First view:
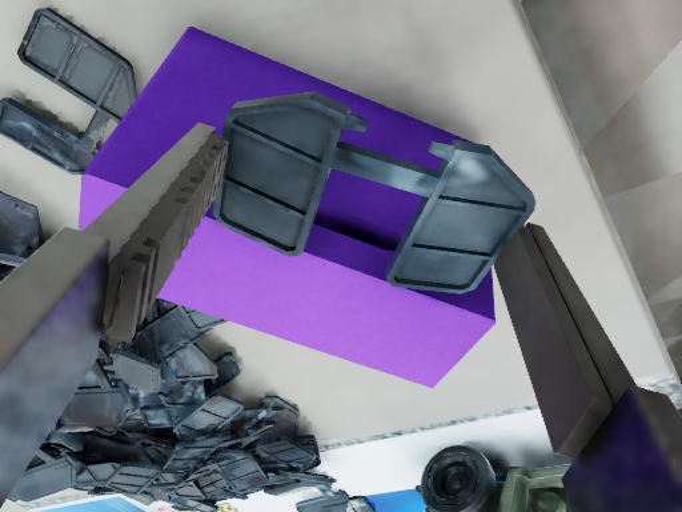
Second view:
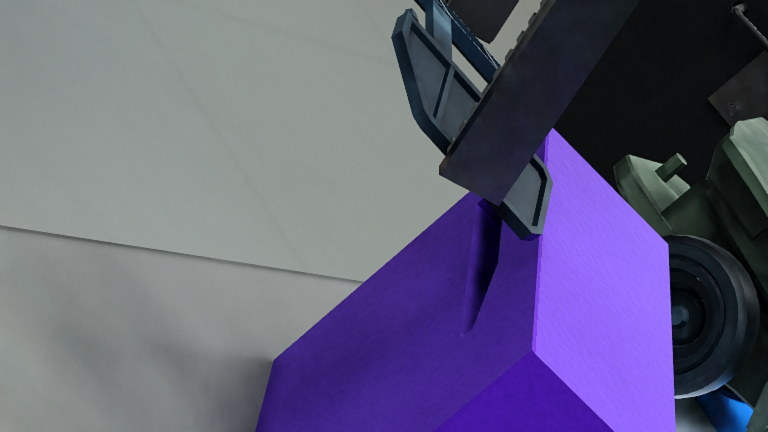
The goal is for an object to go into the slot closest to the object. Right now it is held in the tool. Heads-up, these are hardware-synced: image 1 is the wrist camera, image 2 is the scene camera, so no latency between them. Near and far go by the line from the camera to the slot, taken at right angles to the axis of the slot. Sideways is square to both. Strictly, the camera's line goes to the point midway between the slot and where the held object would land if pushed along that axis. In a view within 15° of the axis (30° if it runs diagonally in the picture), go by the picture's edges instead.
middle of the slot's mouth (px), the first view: [348, 225]
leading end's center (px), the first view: [343, 262]
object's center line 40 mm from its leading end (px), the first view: [396, 134]
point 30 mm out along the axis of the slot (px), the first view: [393, 140]
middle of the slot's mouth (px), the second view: [484, 254]
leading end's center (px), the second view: [537, 162]
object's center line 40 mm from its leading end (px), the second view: [405, 13]
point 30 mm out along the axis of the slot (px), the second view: [377, 149]
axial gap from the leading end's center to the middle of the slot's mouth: 7.5 mm
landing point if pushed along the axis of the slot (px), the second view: [564, 189]
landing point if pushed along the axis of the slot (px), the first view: [332, 280]
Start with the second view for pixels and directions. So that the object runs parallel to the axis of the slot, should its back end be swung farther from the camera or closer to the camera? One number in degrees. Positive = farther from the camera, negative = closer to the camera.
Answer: 7
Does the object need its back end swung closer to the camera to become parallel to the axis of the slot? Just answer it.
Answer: no
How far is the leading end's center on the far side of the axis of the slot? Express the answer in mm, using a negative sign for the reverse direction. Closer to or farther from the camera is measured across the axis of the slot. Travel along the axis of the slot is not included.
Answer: -7.6
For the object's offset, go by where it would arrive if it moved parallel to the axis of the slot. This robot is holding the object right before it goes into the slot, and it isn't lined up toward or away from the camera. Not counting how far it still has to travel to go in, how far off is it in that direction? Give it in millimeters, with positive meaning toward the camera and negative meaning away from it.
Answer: +7.6 mm
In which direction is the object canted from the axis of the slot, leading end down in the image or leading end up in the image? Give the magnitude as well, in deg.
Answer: down, 3°
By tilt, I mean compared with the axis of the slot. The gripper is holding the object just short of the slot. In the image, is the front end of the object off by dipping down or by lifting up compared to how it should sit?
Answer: down
